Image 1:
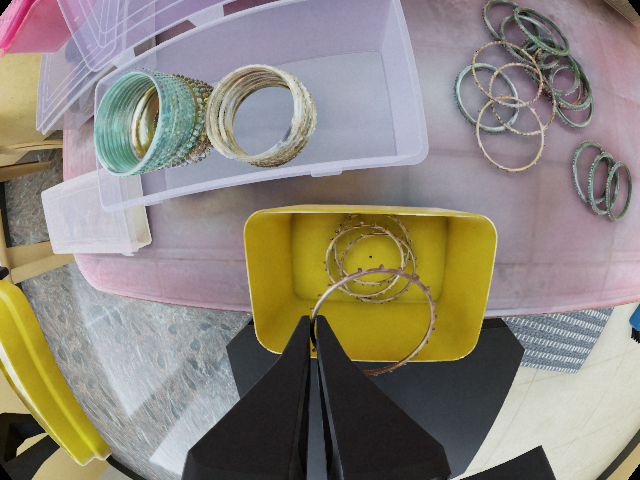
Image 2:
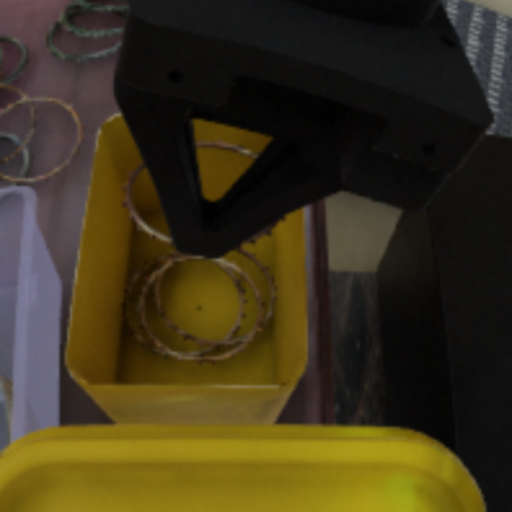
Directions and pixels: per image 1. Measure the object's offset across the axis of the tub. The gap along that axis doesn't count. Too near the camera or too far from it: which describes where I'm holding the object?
Too far from it.

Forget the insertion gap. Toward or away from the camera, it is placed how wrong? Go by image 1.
Too far away from the camera

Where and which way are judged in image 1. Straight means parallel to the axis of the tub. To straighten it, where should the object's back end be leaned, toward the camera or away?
It should be leaned toward the camera.

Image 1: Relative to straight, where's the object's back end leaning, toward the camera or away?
It's leaning away from the camera.

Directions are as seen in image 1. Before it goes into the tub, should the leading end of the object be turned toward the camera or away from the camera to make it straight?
away

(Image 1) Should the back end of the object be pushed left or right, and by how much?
Left, 10°

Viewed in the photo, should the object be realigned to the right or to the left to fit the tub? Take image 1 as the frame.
Left

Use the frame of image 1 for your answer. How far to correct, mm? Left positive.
1.9 mm
